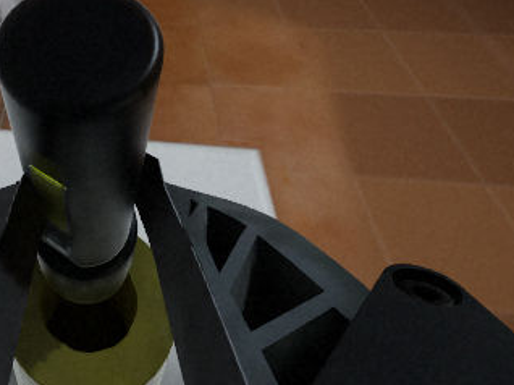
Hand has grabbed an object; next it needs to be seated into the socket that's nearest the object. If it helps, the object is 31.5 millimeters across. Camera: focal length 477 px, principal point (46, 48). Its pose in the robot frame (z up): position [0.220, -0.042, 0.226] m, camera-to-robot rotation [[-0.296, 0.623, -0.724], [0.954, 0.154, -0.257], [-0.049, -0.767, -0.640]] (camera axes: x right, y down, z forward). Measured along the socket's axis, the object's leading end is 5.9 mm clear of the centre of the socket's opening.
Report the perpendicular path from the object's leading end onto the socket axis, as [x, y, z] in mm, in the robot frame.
[10.7, 3.5, 0.0]

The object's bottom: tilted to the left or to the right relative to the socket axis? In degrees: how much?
1° right

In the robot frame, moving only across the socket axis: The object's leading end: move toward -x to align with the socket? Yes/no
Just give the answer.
No

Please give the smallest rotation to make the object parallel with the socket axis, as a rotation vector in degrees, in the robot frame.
[2, -12, 0]

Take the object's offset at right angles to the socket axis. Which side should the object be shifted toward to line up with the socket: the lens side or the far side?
the lens side

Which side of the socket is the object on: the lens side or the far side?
the far side

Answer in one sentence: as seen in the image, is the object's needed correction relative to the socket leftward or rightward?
Its needed correction is rightward.

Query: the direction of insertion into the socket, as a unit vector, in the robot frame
[0.00, 0.00, -1.00]

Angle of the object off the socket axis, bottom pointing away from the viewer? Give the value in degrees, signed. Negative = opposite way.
12

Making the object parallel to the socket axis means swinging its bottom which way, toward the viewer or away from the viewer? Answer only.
Toward
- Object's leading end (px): (84, 255)
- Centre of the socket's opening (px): (87, 296)
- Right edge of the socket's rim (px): (137, 299)
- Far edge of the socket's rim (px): (87, 249)
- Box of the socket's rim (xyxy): [38, 249, 137, 352]
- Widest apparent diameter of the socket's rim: 104 px
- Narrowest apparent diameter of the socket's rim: 97 px
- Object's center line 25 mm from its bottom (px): (84, 233)
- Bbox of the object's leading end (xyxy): [41, 212, 128, 304]
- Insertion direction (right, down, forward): [0.05, 0.77, 0.64]
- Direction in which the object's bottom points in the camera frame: [0.07, 0.61, 0.79]
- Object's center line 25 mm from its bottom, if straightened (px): (85, 216)
